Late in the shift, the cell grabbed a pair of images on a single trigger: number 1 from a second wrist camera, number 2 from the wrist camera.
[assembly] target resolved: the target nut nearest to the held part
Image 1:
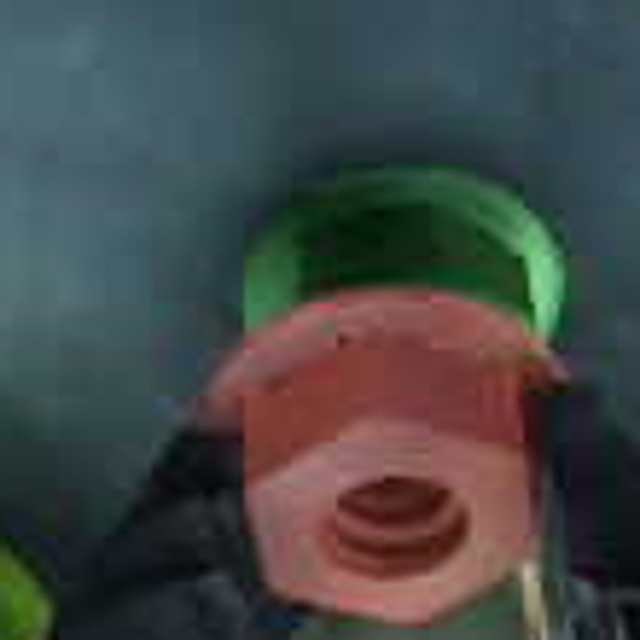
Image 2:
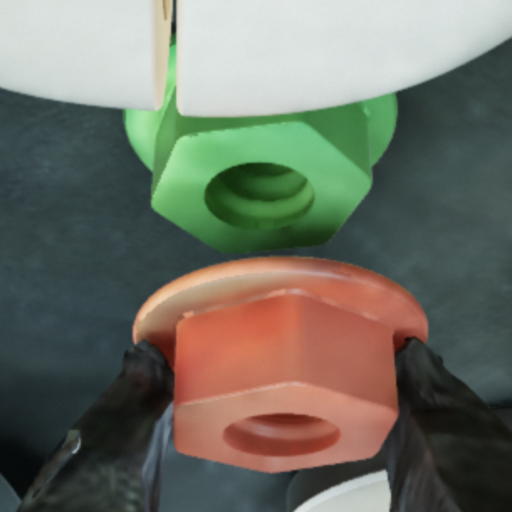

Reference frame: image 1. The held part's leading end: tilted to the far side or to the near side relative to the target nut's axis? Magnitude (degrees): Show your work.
If it were straight, the held part would be seen about 46° from end-on
It's seen about 45° from end-on
Its tail end leans 46 - 45 = 1° to the near side, so its leading end points to the far side
So: far side, 1 deg

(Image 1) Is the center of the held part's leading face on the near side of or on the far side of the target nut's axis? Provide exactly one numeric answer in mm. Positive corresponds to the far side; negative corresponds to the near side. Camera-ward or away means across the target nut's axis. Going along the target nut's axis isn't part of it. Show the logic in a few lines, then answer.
Image 1: leading end at (383, 422), target nut at (412, 371)
Image 2: leading end at (279, 331), target nut at (259, 199)
Let g be the gap along the axis, d the offset away from image 1's camera, and s the offset to the right in image 1
s ≈ -3.2 mm
In image 1 it looks 4.2 mm out along the axis: 0.69 g + 0.72 d + 0.01 s = 4.2
In image 2 it looks 15.6 mm out along the axis: 0.8 g - 0.6 d - 0.07 s = 15.6
Solving: g = 13.7 mm, d = -7.3 mm
So: -7.3

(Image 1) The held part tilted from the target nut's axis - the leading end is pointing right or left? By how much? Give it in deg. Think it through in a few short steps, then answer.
Leading end at (383, 422)
10 mm back along its center line: (391, 503)
If it were straight, that would be at (392, 503)
The difference has a component of 0.8 px left
At about 11.57 px/mm, that's 0.8 / 11.57 = 0.1 mm
Its tail end leans asin(0.1 / 10) = 1° that way, so its leading end points right
So: right, 1 deg

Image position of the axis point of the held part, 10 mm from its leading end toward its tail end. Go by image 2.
(281, 409)

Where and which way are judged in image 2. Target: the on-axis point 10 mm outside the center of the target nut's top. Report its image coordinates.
(259, 269)

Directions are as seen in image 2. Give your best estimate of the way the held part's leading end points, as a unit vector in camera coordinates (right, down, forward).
[0.00, -0.86, 0.51]

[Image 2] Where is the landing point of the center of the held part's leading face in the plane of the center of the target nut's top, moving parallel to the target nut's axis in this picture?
(278, 235)

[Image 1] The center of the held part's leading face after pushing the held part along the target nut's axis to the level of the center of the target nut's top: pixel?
(373, 321)

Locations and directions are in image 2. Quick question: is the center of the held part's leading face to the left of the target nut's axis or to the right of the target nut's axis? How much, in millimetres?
right, 2.3 mm

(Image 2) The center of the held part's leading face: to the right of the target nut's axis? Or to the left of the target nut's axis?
right

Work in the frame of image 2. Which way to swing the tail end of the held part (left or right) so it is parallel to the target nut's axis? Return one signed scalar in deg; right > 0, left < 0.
0
